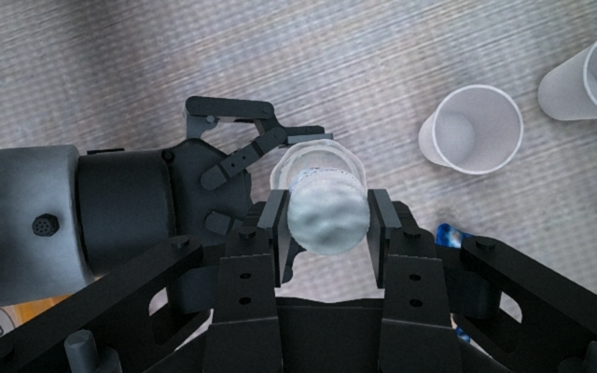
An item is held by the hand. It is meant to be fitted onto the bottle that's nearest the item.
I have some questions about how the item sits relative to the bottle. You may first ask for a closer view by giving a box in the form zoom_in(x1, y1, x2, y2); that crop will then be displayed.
zoom_in(220, 120, 380, 280)
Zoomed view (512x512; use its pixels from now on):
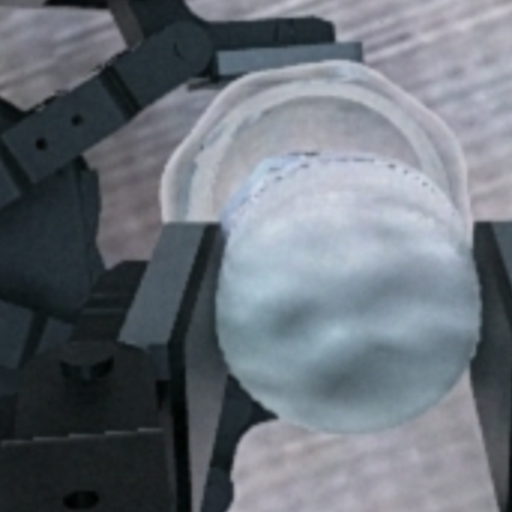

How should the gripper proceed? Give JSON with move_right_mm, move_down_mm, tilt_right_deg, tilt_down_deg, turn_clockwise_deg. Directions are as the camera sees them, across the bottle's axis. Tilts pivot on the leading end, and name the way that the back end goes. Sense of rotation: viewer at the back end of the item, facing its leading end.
{"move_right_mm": -4.9, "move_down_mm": -2.4, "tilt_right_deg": 1, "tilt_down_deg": -19, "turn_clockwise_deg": 0}

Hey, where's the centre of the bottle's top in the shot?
[310, 243]

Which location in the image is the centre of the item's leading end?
[347, 265]

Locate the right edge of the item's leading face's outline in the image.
[470, 266]

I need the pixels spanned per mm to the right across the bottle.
7.4

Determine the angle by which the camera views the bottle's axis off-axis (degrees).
3

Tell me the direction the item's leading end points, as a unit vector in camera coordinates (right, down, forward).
[0.07, -0.36, 0.93]

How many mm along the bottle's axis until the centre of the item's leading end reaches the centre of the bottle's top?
Unclear from nearly end-on: probably 0 to 11 mm. A look from the side would settle it.

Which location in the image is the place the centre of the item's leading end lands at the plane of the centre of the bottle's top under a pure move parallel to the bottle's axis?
[346, 261]

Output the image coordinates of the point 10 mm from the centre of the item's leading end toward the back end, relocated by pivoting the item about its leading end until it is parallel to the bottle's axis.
[348, 271]
